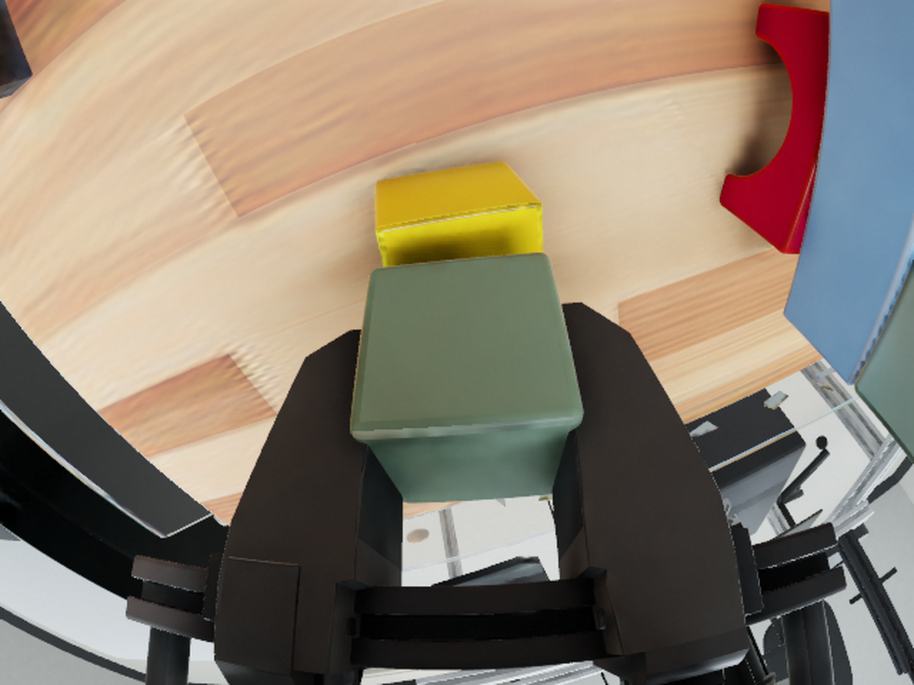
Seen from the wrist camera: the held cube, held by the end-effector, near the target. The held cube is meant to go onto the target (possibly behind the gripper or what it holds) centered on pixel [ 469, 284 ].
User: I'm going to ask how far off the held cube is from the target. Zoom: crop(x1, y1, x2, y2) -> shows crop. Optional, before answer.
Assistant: crop(300, 120, 690, 510)
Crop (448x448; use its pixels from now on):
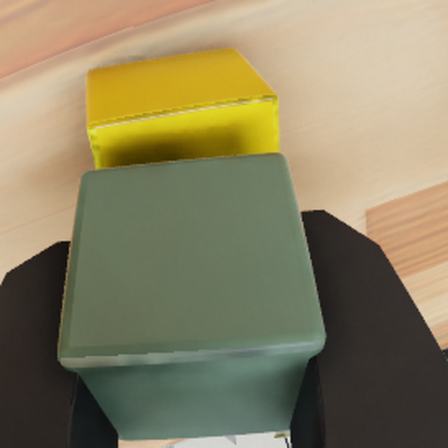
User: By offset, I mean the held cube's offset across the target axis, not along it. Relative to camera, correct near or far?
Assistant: Near
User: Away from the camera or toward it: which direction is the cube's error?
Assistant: Away from the camera.
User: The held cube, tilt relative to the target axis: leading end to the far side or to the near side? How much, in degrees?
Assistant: near side, 11.6°
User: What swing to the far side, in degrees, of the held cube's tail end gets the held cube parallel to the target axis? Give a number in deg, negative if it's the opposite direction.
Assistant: -11.6
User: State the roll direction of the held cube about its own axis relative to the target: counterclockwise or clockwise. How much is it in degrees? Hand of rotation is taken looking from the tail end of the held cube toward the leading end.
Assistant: counterclockwise, 2.0°
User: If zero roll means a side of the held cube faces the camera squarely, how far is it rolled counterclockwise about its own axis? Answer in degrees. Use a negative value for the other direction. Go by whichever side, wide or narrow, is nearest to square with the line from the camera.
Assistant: 4.3
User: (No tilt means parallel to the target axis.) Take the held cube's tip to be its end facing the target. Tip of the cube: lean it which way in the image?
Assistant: Left
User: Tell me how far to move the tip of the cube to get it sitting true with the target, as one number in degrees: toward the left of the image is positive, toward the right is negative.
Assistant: 11.1°
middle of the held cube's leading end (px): [192, 225]
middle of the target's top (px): [194, 189]
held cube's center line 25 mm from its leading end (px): [198, 375]
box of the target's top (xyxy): [84, 92, 282, 273]
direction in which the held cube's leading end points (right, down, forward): [-0.02, -0.80, 0.60]
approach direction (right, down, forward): [-0.16, -0.62, 0.77]
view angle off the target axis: 33.3°
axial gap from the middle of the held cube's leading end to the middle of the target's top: 6.3 mm
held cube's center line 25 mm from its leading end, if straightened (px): [228, 347]
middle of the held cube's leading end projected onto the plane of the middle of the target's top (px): [185, 203]
